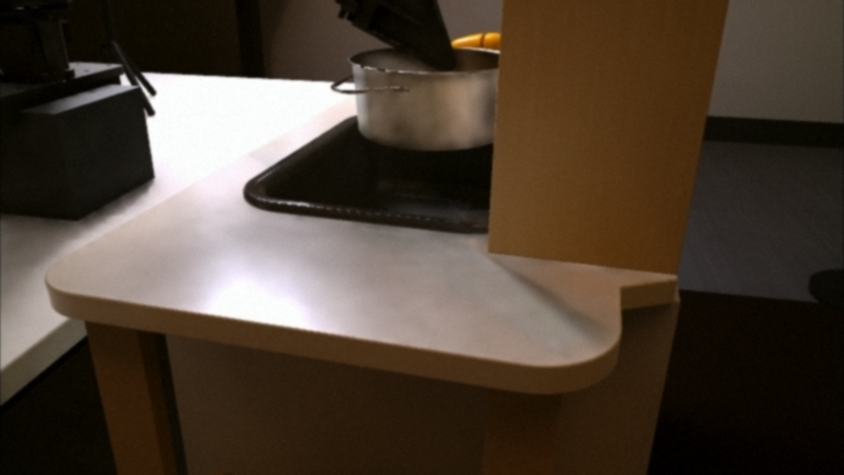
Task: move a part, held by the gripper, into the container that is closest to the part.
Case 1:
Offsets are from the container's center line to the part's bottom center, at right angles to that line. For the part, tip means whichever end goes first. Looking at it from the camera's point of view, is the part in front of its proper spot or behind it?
behind
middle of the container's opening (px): [419, 154]
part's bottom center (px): [433, 131]
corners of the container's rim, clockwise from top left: [240, 194], [365, 112], [545, 126], [508, 224]
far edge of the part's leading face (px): [433, 115]
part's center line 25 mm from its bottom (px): [433, 97]
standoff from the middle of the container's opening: 14.9 mm
